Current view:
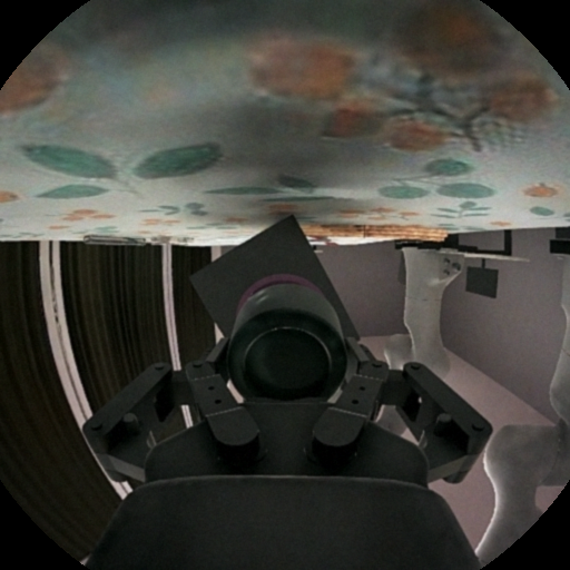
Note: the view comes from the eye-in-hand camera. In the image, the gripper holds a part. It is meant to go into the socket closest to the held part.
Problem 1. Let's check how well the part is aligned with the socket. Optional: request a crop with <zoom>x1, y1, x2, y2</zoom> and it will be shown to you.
<zoom>160, 220, 370, 430</zoom>
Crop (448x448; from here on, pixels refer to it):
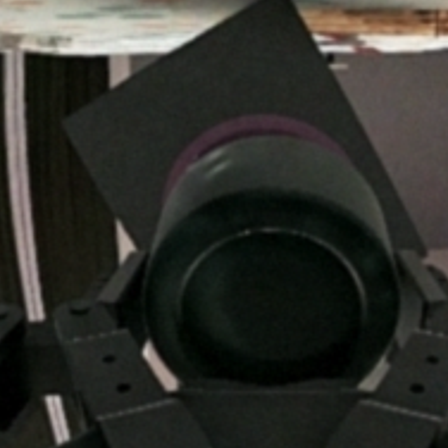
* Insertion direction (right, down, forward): [0.02, -0.13, 0.99]
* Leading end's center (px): [271, 250]
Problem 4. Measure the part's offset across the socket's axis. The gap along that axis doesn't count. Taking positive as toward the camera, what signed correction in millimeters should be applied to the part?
-4.8 mm
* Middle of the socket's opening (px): [263, 218]
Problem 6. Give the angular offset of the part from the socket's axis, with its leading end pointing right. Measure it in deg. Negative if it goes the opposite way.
0
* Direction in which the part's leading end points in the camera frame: [0.01, -0.14, 0.99]
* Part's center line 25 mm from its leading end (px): [271, 280]
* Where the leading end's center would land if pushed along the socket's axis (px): [273, 208]
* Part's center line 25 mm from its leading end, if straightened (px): [270, 279]
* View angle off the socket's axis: 17 degrees
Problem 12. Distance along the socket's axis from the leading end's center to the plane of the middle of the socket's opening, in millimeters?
Can't tell exactly at this size: about 44 to 68 mm. A closer look would settle it.
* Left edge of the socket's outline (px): [174, 211]
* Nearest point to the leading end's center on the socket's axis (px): [259, 262]
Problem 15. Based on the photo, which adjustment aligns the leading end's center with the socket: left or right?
Left
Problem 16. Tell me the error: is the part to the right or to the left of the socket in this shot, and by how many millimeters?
To the right, 3.9 millimeters
